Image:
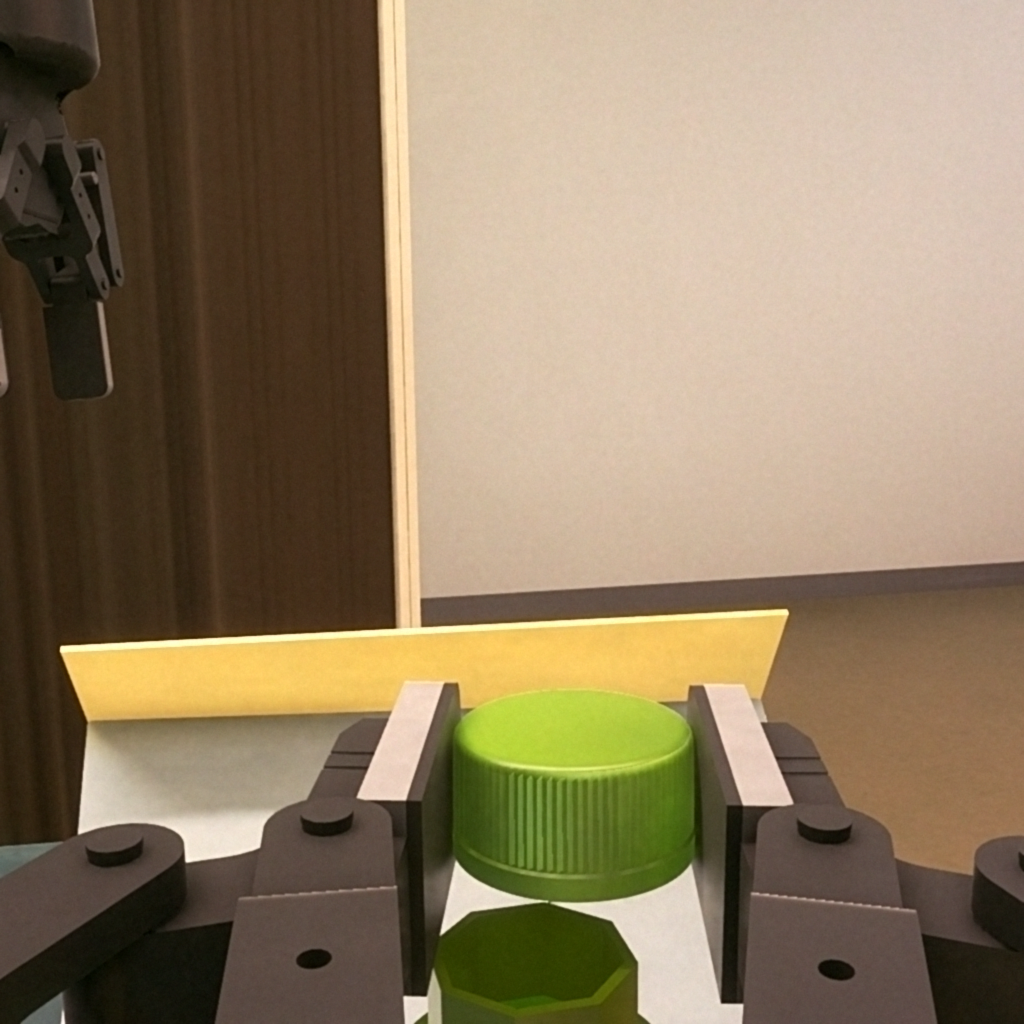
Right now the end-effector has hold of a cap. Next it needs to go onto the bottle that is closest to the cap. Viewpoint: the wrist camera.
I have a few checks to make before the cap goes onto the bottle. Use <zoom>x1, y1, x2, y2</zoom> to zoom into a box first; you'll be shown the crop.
<zoom>330, 504, 850, 1024</zoom>
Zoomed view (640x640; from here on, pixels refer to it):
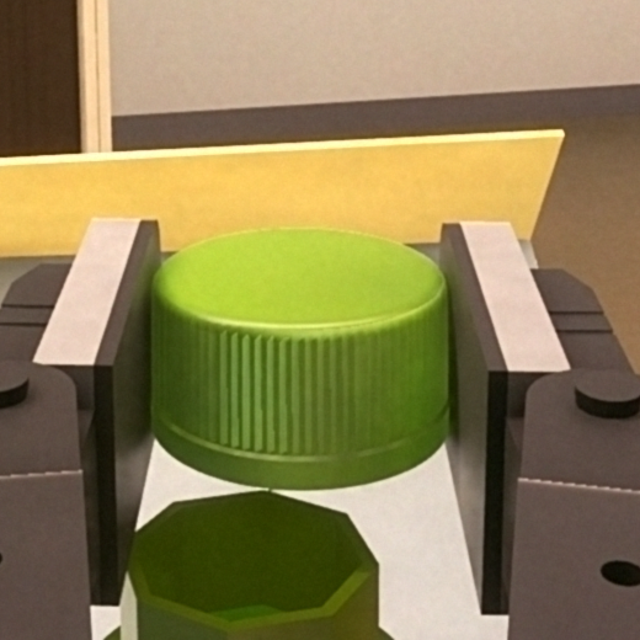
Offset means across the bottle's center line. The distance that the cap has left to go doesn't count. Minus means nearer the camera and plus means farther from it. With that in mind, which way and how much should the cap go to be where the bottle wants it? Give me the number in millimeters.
-12.2 mm
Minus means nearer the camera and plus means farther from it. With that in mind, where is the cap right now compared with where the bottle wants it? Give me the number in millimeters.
+12.2 mm
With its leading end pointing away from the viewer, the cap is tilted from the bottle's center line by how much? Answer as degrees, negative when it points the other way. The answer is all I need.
0
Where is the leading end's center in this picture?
(299, 419)
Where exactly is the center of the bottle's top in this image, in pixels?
(247, 554)
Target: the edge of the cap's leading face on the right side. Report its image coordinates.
(448, 419)
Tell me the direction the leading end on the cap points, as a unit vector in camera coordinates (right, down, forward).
[0.01, 0.98, 0.18]
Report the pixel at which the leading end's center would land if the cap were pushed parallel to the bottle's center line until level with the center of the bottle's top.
(299, 490)
